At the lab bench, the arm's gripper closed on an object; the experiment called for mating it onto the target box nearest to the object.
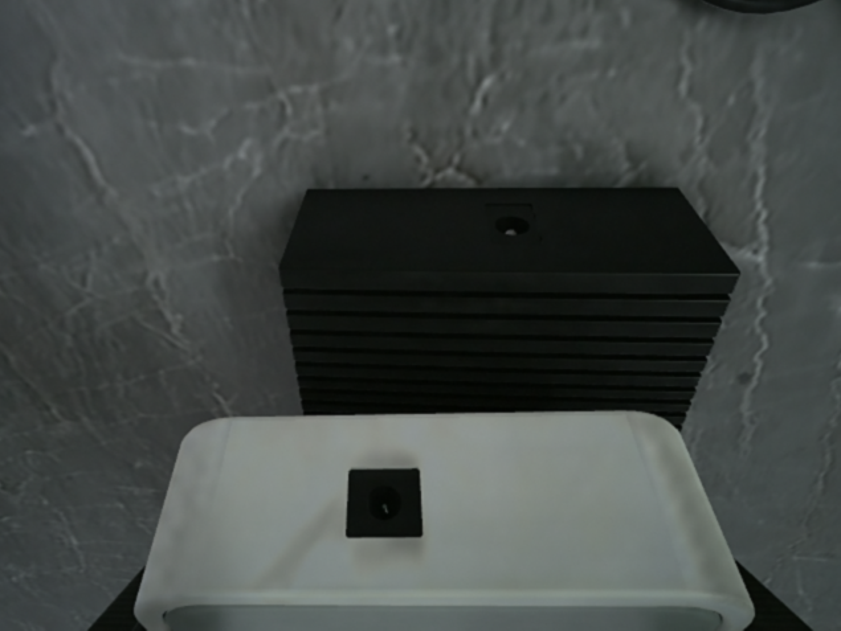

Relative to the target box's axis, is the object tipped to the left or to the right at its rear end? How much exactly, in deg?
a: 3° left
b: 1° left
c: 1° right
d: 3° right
d
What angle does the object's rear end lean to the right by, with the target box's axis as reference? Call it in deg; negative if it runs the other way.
3
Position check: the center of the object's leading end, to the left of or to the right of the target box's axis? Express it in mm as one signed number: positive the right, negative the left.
-10.5
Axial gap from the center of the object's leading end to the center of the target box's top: 10.7 mm
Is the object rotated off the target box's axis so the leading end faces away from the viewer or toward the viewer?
Toward
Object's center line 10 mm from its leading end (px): (426, 618)
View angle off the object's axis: 70°
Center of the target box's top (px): (475, 537)
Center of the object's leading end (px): (423, 558)
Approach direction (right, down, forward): [0.09, -0.56, 0.82]
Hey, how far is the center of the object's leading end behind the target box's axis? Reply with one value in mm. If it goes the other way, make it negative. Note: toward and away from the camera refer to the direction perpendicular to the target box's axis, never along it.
-11.0
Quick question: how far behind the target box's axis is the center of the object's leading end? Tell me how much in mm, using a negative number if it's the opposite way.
-11.0
